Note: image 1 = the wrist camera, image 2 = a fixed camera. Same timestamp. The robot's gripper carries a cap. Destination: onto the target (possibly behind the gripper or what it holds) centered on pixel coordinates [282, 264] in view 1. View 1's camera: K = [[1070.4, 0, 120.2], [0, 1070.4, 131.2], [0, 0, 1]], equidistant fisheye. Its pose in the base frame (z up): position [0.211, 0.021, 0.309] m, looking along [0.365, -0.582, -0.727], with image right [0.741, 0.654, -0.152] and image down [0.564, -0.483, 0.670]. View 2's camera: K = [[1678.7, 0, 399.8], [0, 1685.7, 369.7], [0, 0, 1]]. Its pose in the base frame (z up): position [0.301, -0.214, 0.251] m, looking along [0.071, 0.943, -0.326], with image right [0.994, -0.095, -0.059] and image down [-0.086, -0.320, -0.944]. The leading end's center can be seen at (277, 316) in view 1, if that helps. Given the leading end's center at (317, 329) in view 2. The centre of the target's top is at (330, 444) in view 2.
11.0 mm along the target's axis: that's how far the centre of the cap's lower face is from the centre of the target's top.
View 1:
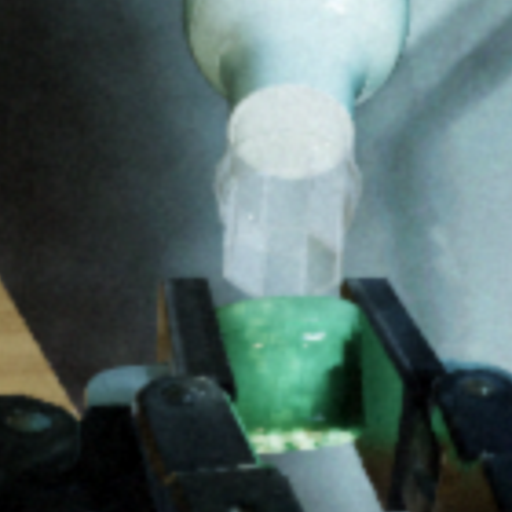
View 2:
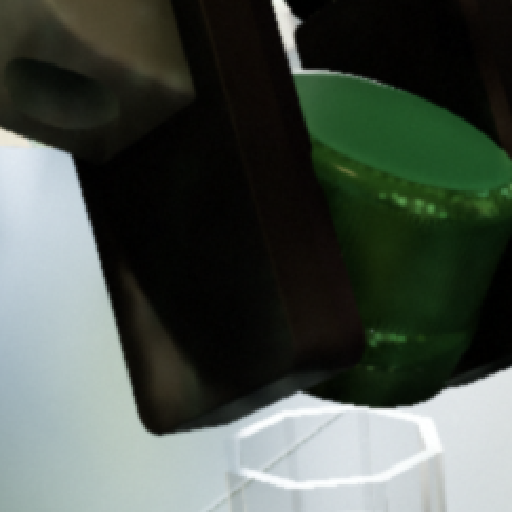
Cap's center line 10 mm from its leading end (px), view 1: (281, 379)
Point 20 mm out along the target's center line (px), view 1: (275, 365)
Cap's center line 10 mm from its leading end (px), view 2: (354, 231)
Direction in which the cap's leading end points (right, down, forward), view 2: [-0.34, 0.83, 0.44]
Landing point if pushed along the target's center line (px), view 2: (326, 444)
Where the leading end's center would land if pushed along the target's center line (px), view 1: (281, 263)
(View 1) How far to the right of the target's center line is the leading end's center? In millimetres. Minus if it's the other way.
-0.2
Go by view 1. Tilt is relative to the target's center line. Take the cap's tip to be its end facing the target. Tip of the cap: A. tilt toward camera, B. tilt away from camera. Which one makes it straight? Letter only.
B
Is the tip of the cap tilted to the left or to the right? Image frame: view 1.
The tip is tilted to the left.
